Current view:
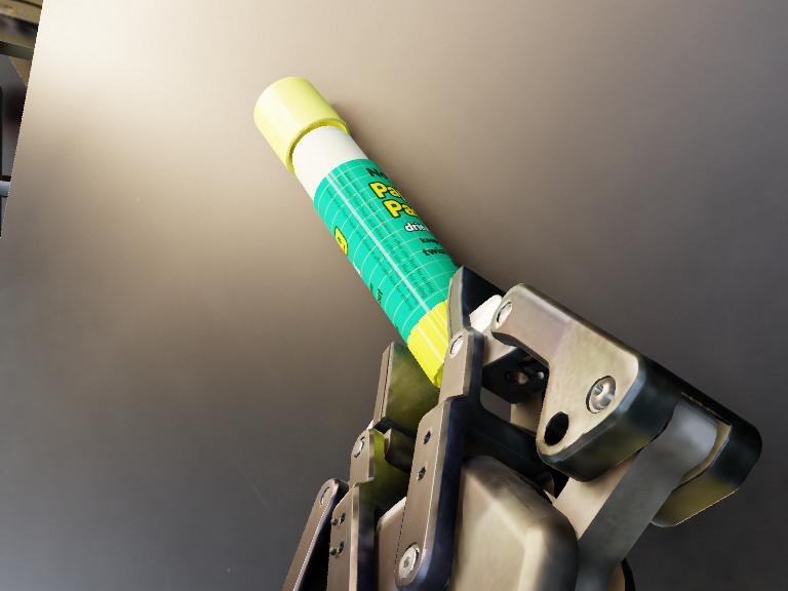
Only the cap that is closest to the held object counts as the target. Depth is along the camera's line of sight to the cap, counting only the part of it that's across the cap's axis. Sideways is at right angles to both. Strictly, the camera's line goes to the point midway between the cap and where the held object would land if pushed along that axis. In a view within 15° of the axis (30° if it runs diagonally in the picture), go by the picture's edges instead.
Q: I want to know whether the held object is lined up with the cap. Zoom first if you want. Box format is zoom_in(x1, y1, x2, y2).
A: zoom_in(180, 80, 440, 340)
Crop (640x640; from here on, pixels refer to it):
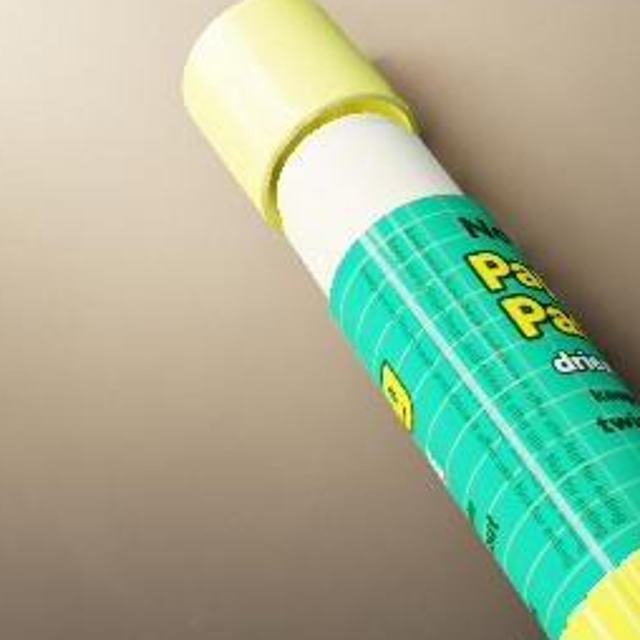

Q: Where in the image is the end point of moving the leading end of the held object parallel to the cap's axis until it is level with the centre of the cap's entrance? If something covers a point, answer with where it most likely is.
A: (336,165)

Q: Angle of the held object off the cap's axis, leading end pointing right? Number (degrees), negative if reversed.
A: 2

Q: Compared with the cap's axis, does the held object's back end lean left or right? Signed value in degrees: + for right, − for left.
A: -2

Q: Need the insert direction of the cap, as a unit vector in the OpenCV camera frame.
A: [-0.54, -0.72, 0.43]

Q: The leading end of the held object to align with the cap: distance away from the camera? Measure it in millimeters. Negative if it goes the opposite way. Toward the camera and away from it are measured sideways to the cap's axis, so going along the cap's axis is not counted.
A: 1.9

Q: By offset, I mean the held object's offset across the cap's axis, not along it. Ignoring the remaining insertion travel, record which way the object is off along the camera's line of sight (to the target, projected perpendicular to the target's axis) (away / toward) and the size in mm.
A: Toward, 1.9 mm

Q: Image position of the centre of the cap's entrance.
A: (342,170)

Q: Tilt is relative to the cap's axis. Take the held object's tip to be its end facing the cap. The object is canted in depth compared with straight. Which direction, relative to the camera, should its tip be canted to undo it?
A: Toward the camera

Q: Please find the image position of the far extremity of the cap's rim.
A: (374,212)

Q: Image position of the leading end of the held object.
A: (343,174)

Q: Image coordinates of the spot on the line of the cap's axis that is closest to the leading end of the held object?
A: (349,179)
